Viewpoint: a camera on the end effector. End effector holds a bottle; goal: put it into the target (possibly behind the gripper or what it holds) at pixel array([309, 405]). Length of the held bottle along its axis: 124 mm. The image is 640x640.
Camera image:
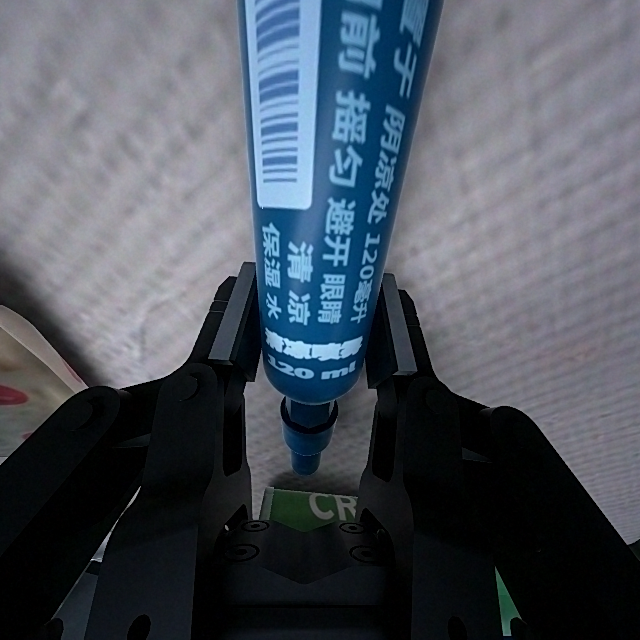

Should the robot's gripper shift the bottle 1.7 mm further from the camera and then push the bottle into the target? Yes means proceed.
Yes. It's already straight, so go ahead.

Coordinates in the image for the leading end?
[309, 406]

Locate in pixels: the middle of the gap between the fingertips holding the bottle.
[317, 294]

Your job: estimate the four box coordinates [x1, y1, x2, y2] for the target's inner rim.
[285, 387, 333, 429]

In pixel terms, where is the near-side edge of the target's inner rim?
[307, 429]

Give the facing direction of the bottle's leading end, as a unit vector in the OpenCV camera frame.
[-0.07, 0.89, 0.45]

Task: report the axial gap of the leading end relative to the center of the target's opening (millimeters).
1.9

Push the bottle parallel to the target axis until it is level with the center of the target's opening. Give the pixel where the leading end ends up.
[309, 408]

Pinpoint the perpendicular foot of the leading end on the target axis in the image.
[309, 403]

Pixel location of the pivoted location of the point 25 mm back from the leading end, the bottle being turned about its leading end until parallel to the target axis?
[312, 364]
